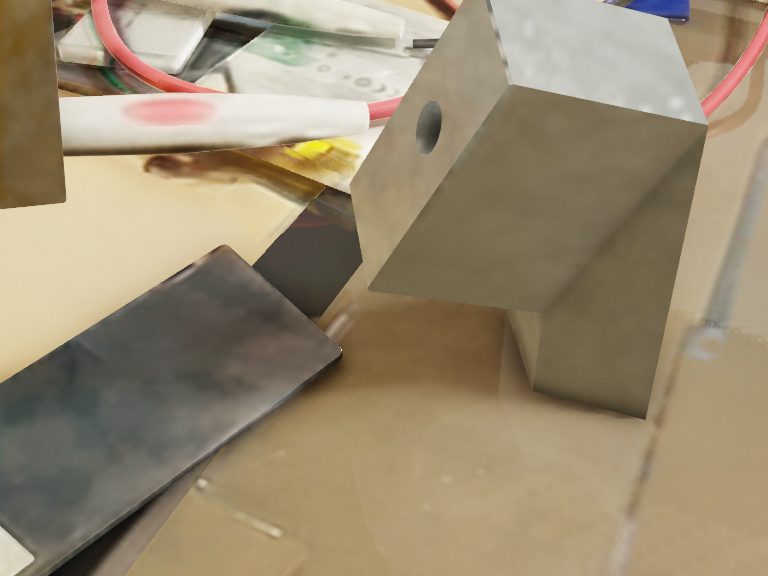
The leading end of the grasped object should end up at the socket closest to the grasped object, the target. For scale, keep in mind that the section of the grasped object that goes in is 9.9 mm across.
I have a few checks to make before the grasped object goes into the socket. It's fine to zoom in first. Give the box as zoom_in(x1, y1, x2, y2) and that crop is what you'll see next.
zoom_in(180, 20, 490, 330)
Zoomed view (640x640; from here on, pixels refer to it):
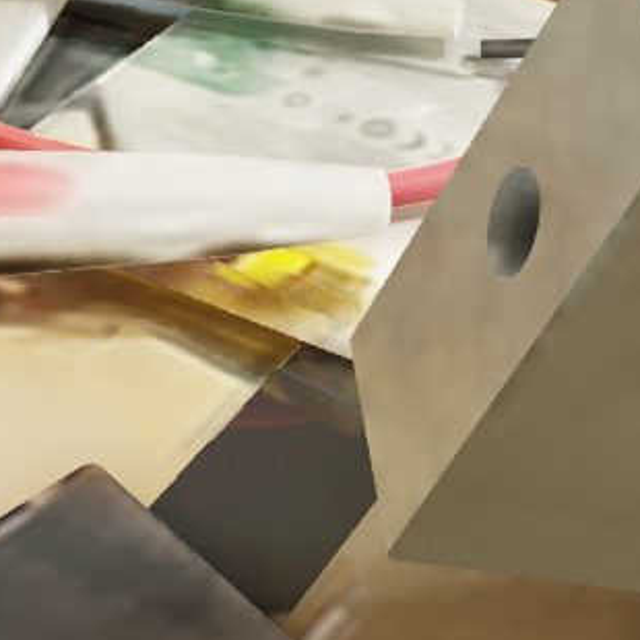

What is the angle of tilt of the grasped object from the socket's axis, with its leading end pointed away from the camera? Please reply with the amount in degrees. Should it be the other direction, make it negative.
-5

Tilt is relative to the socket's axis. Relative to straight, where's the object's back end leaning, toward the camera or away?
It's leaning away from the camera.

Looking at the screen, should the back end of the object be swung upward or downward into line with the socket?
upward

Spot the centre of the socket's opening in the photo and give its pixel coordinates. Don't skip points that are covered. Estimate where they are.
[513, 222]

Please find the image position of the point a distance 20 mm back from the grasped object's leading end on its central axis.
[169, 207]

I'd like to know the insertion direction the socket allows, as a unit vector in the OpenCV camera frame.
[0.90, 0.12, 0.42]

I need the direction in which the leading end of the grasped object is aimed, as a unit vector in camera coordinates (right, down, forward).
[0.95, -0.07, 0.31]

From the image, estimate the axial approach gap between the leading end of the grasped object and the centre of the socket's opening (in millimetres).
14

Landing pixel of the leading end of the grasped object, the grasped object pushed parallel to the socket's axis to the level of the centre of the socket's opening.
[513, 225]

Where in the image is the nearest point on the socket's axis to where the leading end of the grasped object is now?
[380, 197]

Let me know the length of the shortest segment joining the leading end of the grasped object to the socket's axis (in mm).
0
